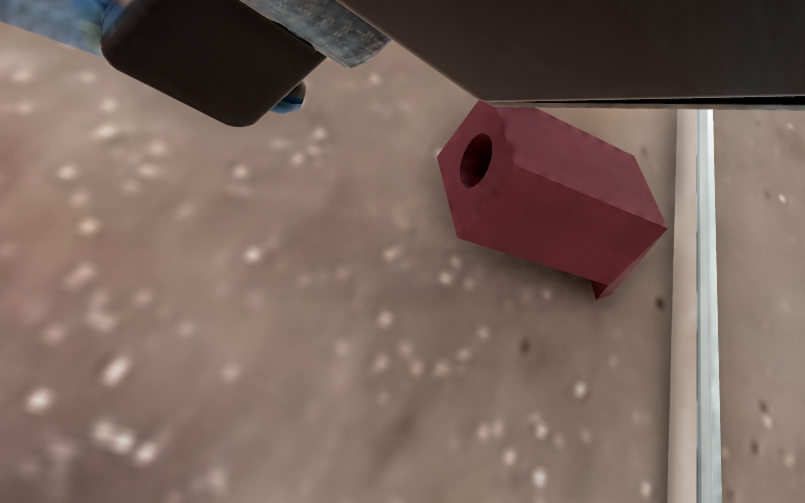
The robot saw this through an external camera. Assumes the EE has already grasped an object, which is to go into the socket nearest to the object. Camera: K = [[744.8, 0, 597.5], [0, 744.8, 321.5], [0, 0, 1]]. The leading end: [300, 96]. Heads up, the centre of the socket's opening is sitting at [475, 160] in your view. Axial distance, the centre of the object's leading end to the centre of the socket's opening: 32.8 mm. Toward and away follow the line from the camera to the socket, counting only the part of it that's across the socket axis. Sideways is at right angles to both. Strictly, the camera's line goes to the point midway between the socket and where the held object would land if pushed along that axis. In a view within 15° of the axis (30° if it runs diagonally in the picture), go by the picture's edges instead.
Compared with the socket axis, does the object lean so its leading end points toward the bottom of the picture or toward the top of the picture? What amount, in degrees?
Up, 1°
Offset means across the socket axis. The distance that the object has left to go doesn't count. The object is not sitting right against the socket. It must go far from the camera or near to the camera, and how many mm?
Near to the camera, by 1.7 mm.
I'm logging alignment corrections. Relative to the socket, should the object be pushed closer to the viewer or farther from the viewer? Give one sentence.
It should be pushed closer to the viewer.
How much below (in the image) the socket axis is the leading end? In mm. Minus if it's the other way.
1.0
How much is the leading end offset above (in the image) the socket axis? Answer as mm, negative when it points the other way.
-1.0
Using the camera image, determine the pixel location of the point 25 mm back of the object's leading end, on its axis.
[122, 30]
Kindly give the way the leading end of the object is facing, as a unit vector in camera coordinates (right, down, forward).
[0.74, 0.18, 0.65]
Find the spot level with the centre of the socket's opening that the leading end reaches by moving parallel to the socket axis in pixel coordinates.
[469, 163]
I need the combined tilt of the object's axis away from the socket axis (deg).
1°
